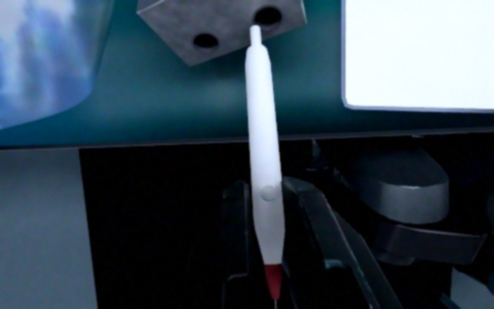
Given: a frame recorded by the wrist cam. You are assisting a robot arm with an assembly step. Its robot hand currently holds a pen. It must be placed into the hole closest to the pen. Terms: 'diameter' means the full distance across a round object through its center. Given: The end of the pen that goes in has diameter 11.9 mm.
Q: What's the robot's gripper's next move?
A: Shift the pen 7 mm to the right and 2 mm nearer to the camera. Then push it straight in.
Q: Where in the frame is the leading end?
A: [255, 29]
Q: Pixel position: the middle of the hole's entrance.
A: [268, 19]
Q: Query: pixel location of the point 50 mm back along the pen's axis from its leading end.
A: [261, 118]
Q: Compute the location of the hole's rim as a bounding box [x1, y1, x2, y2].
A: [254, 7, 281, 30]
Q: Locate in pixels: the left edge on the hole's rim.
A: [254, 21]
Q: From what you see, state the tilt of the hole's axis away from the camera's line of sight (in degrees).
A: 42°
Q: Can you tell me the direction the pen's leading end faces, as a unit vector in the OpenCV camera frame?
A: [-0.04, -0.94, 0.35]
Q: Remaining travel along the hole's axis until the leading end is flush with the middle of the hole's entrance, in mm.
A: 3 mm
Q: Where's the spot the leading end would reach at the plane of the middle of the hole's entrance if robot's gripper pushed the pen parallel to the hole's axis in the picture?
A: [254, 24]
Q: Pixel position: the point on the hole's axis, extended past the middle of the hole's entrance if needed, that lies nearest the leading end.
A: [268, 24]
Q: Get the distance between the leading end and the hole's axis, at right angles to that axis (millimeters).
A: 7 mm
